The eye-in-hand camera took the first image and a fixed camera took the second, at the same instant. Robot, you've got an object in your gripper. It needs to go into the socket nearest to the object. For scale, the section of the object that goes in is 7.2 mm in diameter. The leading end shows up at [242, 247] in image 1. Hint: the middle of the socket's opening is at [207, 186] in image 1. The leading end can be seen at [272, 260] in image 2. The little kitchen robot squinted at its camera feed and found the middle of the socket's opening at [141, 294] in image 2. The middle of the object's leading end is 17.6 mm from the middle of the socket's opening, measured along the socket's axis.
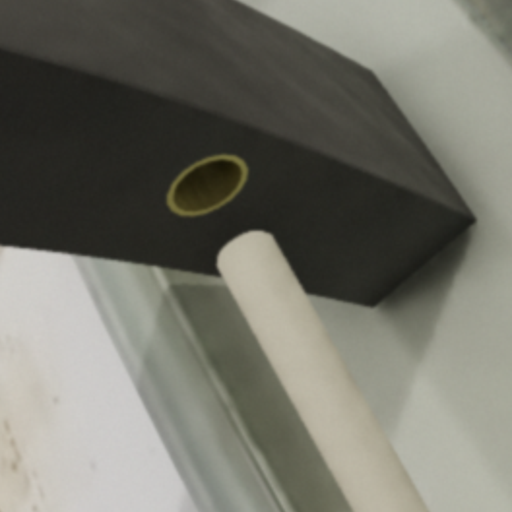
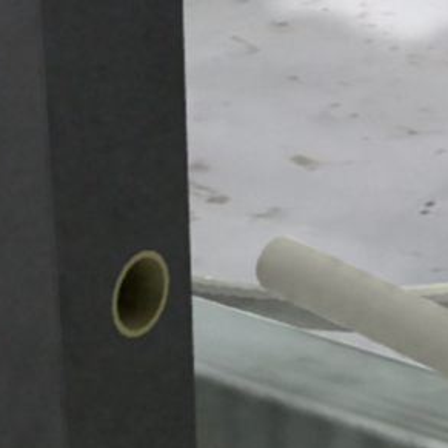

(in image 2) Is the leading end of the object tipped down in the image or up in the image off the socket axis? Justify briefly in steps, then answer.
Leading end at [272, 260]
10 mm back along its center line: [335, 290]
If it were straight, that would be at [339, 279]
The difference has a component of 10.9 px down in the image
At about 8.31 px/mm, that's 10.9 / 8.31 = 1.3 mm
Its tail end leans asin(1.3 / 10) = 7° that way, so its leading end points up in the image
Final answer: Up

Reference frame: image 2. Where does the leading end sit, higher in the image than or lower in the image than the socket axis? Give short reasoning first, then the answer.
Leading end at [272, 260], socket at [141, 294]
Gap along the axis ≈ 17.6 mm
Pushed straight in, it lands at [160, 227]
Its miss has a component of 69.4 px up in the image
Scale that way ≈ 7.86 px/mm
Offset = 69.4 / 7.86 = 8.8 mm
Final answer: Higher

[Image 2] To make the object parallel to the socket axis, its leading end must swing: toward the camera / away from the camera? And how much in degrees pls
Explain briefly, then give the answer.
If it were straight, the object would be seen about 57° from end-on
It's seen about 57° from end-on
Its tail end leans 57 - 57 = 0°
Final answer: 0°
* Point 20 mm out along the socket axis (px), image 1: [268, 294]
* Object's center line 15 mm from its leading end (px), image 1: [300, 350]
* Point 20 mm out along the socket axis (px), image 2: [267, 333]
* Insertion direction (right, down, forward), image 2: [-0.82, -0.28, 0.51]
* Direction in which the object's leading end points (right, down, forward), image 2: [-0.77, -0.40, 0.49]
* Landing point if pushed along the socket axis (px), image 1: [187, 150]
